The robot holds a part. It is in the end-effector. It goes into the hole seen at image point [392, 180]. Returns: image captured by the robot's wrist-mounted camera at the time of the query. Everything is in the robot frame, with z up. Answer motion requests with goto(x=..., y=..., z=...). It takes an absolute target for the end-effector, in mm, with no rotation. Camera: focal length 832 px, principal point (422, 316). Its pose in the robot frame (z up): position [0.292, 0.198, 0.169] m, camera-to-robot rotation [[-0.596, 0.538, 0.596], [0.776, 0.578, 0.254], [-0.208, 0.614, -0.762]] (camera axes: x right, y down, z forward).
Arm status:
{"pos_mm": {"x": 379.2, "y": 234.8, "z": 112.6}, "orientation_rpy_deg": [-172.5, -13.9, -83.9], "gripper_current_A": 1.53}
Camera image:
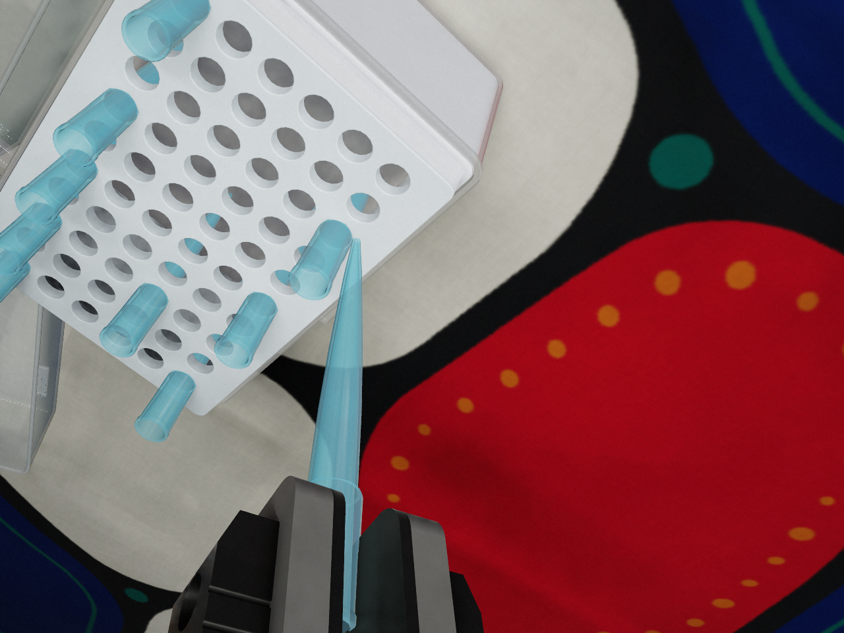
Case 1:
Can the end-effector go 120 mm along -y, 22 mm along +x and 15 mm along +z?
goto(x=401.2, y=114.8, z=127.6)
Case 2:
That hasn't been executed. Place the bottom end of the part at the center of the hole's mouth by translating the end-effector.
goto(x=383.5, y=237.0, z=81.6)
